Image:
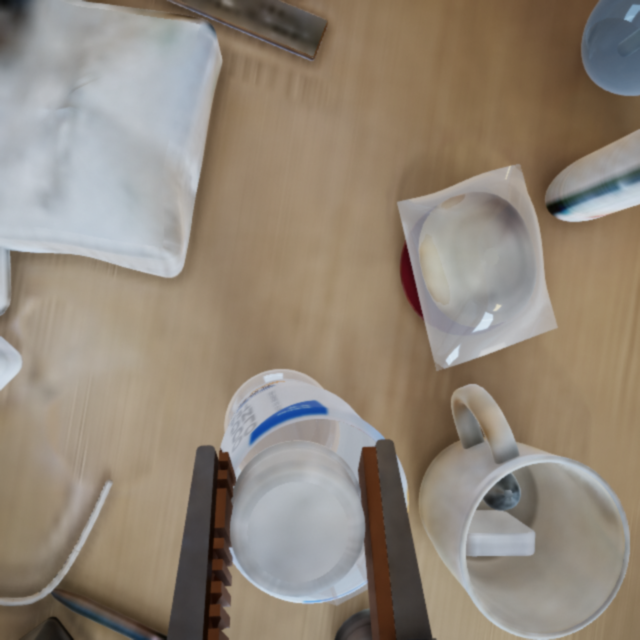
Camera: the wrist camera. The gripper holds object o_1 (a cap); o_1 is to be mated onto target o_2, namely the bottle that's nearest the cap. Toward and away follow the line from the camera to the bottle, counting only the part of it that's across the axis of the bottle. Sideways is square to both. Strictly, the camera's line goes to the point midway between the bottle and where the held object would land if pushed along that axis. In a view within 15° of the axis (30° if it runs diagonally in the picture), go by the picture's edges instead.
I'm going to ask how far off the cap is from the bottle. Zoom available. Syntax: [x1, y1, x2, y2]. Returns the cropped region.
[160, 300, 490, 630]
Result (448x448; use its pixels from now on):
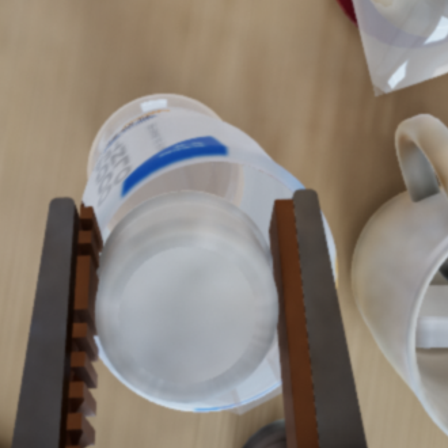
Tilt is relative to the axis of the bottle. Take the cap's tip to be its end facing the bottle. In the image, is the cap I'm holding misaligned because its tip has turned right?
Yes
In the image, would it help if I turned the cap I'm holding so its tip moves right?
No
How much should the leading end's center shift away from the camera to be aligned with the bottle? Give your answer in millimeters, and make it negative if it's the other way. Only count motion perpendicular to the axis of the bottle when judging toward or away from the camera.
16.1
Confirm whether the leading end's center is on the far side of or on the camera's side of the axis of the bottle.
camera's side
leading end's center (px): [185, 278]
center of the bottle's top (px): [237, 345]
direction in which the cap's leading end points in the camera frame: [-0.06, 0.00, 1.00]
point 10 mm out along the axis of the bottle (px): [247, 368]
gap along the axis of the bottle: 4.2 mm
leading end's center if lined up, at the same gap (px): [241, 354]
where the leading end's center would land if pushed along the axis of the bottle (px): [183, 271]
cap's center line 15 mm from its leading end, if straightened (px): [195, 308]
